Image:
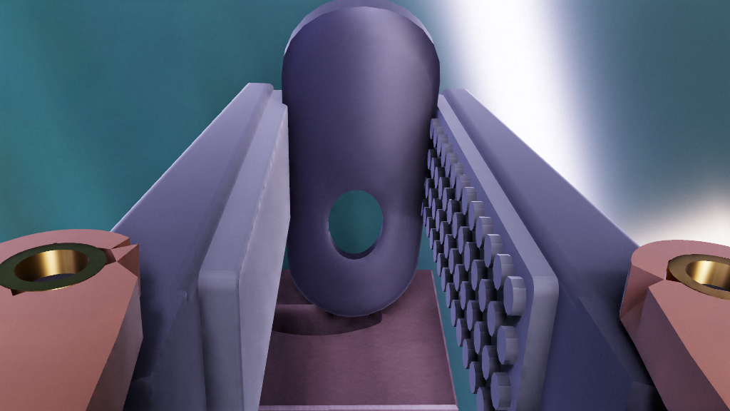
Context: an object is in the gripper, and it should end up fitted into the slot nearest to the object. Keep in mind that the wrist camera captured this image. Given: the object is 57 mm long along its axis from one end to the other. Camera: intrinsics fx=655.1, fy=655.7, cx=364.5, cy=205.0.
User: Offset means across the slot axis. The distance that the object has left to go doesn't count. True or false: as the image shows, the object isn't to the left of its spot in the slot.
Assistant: True
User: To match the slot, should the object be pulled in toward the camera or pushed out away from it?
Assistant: Pulled in
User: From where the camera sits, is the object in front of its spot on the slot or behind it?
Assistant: behind
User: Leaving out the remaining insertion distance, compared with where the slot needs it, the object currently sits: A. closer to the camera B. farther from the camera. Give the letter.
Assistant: B
